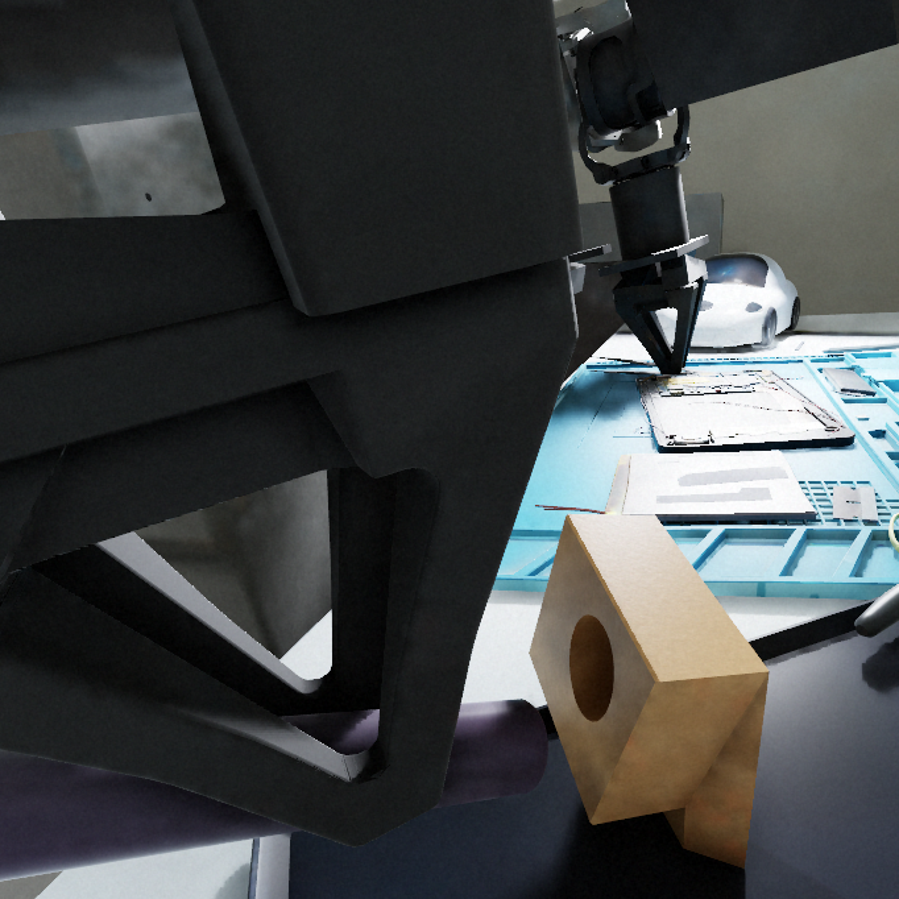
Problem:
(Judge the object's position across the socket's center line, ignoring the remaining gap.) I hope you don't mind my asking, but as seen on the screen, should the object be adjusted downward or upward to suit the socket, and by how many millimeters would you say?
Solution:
Upward, 13.0 mm
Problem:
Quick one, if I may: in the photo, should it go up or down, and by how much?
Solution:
Up, 13.0 mm
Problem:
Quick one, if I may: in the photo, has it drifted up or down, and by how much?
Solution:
Down, 13.0 mm
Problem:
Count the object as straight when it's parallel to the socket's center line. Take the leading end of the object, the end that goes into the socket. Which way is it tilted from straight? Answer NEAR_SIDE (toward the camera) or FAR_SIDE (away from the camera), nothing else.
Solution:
FAR_SIDE
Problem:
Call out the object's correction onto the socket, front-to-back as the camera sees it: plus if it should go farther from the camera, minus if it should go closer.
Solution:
-4.5 mm
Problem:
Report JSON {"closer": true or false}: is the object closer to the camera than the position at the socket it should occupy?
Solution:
{"closer": false}
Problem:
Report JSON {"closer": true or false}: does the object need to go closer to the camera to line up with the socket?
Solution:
{"closer": true}
